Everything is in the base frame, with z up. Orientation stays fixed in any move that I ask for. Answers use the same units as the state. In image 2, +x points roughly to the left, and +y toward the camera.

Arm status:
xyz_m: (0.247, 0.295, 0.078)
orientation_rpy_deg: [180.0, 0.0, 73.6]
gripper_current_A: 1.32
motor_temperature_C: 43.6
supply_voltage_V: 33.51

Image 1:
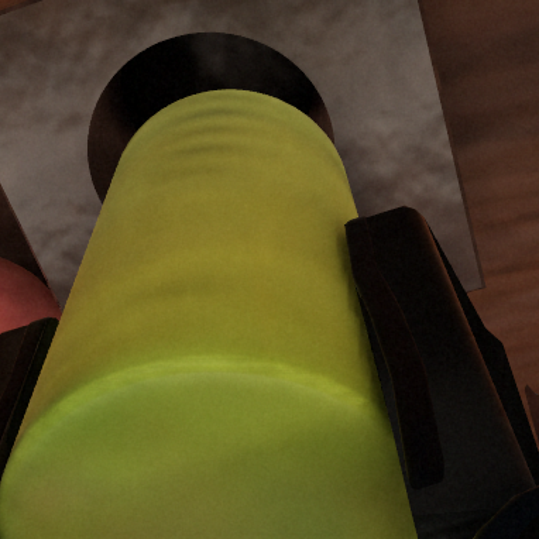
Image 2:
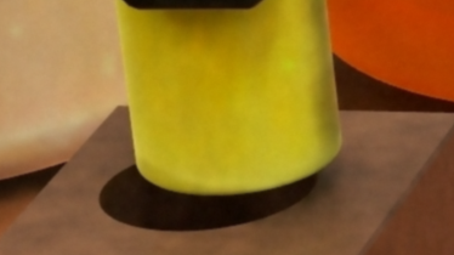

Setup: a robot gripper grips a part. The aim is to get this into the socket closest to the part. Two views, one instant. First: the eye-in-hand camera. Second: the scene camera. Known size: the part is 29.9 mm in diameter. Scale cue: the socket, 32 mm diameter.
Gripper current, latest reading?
1.32 A
